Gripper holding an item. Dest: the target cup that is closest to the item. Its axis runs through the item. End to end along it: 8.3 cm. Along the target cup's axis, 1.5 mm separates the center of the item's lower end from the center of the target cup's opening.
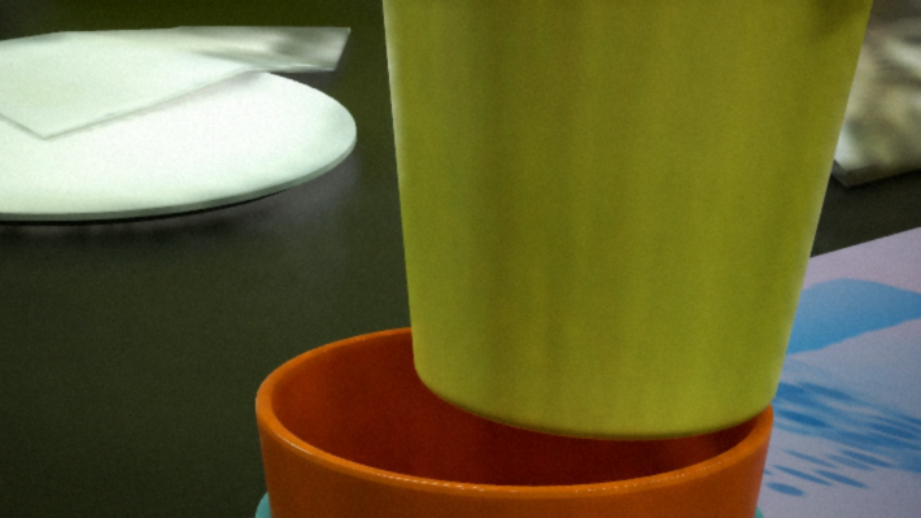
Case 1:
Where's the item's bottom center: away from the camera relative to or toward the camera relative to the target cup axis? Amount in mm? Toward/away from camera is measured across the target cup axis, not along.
4 mm away

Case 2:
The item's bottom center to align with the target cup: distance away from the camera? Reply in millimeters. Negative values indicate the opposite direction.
-4

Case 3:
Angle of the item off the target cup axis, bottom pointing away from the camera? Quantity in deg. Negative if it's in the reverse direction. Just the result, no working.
0

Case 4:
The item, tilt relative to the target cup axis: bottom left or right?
Left

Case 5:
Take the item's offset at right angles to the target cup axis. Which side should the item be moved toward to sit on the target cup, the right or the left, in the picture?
left

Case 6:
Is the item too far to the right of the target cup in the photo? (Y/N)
Y

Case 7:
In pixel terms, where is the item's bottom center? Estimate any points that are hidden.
[594, 383]

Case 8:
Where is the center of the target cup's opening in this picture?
[515, 399]

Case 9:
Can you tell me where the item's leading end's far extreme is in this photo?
[594, 329]

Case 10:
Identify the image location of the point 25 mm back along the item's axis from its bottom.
[606, 225]

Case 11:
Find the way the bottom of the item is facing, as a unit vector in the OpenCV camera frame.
[-0.06, 0.95, 0.29]

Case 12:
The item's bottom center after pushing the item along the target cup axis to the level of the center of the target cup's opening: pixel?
[594, 393]
